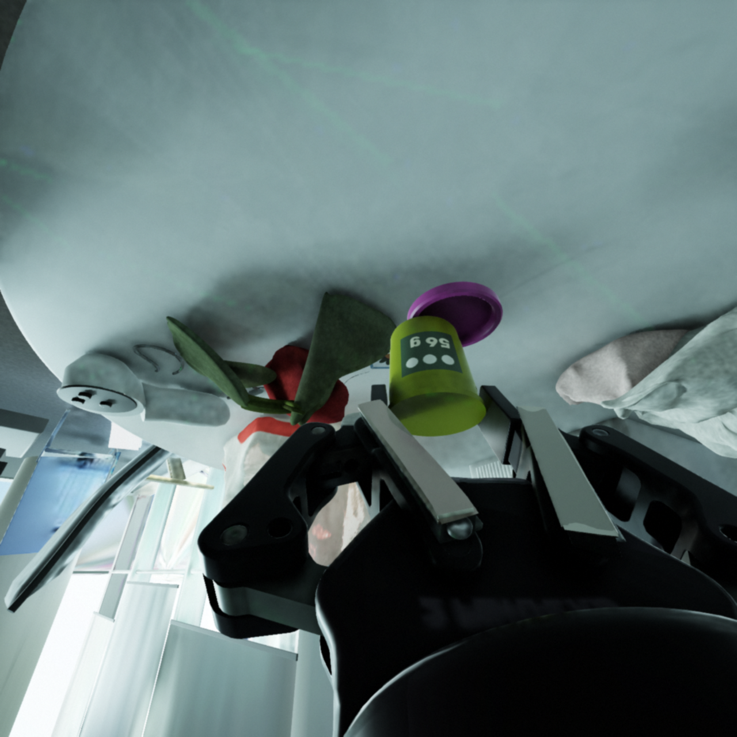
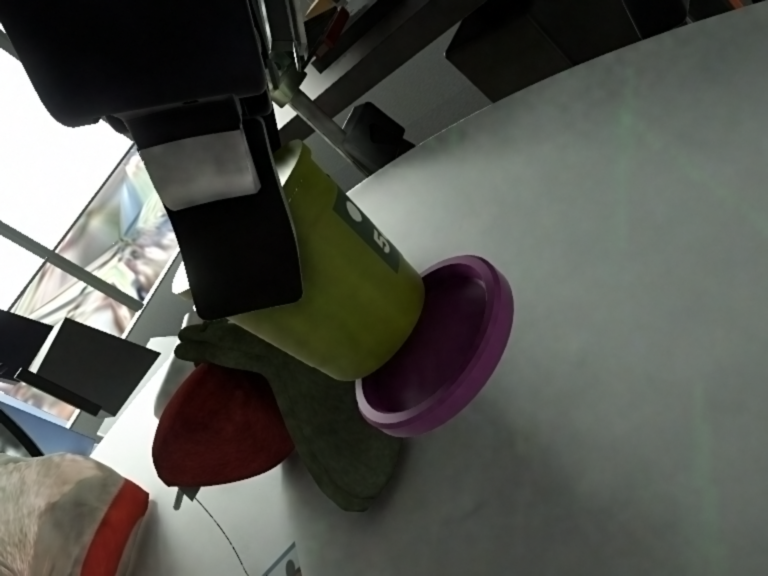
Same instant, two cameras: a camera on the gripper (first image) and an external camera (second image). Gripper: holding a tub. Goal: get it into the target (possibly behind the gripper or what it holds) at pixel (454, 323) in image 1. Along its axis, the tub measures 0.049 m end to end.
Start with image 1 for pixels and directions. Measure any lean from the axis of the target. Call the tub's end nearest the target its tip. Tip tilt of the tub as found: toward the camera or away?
As found, the tip is tilted 3° away from the camera.

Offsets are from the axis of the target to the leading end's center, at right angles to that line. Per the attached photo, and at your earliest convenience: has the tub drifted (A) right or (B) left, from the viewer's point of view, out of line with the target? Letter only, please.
B

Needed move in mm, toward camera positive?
5.4 mm

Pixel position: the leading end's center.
(423, 337)

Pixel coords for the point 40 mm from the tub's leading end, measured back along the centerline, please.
(429, 400)

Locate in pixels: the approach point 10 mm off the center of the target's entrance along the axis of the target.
(456, 338)

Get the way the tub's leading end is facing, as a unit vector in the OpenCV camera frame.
[0.01, -0.82, 0.57]

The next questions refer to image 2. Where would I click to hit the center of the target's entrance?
(419, 334)

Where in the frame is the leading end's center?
(376, 325)

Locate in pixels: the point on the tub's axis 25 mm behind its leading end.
(310, 271)

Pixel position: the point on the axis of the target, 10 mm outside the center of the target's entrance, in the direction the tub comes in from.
(391, 314)

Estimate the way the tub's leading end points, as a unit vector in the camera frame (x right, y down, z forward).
[0.68, 0.59, 0.43]

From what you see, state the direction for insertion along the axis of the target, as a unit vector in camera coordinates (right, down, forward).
[0.72, 0.54, 0.43]

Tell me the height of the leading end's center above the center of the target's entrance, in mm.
2.4 mm

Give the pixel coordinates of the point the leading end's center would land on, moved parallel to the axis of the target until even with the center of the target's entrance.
(382, 329)

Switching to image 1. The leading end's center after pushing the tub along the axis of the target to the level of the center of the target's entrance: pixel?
(422, 334)
